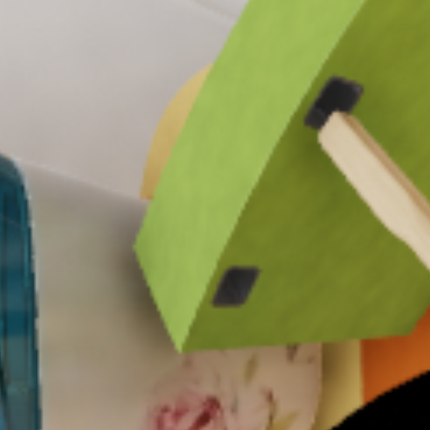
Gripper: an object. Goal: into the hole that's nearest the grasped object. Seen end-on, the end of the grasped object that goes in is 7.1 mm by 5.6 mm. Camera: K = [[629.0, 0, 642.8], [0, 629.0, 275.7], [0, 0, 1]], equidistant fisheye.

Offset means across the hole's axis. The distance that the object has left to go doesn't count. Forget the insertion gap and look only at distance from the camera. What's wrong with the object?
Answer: Too close to the camera.

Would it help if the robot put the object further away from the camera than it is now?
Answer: Yes

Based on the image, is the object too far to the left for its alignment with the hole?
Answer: Yes

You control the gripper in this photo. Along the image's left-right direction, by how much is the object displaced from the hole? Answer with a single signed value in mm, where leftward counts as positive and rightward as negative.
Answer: +2.4 mm
